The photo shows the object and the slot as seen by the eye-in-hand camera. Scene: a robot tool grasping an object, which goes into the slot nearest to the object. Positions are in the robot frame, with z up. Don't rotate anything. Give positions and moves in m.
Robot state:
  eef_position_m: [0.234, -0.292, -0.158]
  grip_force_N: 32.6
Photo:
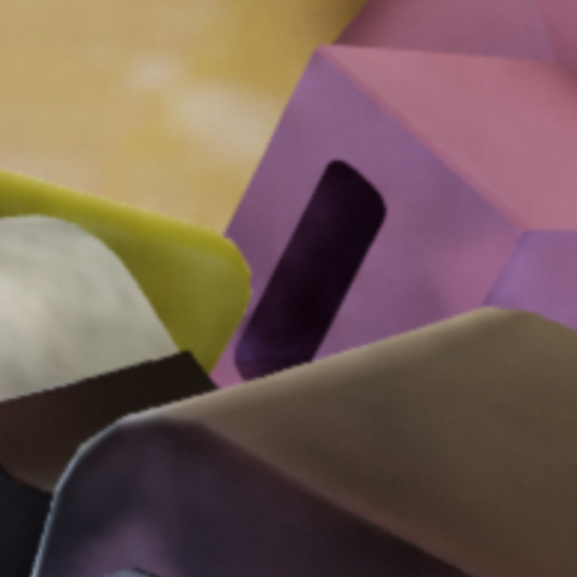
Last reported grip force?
32.6 N

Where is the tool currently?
[0.234, -0.292, -0.158]

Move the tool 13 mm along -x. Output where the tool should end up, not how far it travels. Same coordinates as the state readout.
[0.221, -0.292, -0.158]
